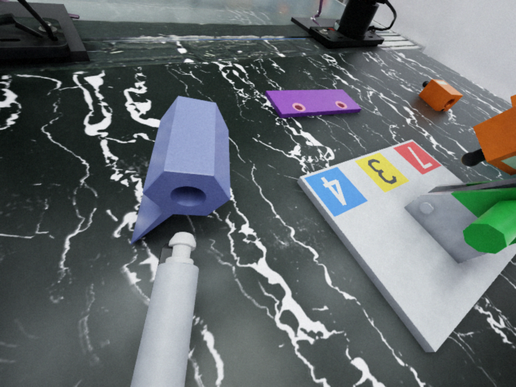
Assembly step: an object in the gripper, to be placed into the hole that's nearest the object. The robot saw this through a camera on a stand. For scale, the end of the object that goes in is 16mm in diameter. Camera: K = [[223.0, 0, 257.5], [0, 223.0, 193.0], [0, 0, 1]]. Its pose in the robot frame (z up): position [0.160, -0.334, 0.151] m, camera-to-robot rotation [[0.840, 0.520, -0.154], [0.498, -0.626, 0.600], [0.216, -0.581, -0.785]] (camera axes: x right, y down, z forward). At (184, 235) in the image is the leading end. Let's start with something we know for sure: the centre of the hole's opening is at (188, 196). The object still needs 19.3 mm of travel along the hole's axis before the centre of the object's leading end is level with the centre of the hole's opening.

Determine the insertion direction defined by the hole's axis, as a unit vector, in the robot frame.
[-0.59, 0.81, 0.00]
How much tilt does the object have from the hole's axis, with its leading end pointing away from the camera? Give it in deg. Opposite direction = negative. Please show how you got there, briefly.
Leading end at (184, 235)
30 mm back along its center line: (170, 312)
If it were straight, that would be at (176, 311)
The difference has a component of 0.7 px away from the camera
At about 0.47 px/mm, that's 0.7 / 0.47 = 1.5 mm
Its rear end leans asin(1.5 / 30) = 3° that way, so its leading end points toward the camera
Answer: -3
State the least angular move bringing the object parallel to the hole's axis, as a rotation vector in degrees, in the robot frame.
[-2, -1, 4]
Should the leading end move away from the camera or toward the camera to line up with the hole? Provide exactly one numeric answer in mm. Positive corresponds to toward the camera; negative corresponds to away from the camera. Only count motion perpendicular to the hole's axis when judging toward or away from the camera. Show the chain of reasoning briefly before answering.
Leading end at (184, 235), hole at (188, 196)
Gap along the axis ≈ 19.3 mm
Pushed straight in, it lands at (188, 198)
Its miss has a component of 2.2 px away from the camera
Scale that way ≈ 1.16 px/mm
Offset = 2.2 / 1.16 = 1.9 mm
Answer: 1.9
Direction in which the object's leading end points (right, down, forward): [-0.02, -0.83, 0.55]
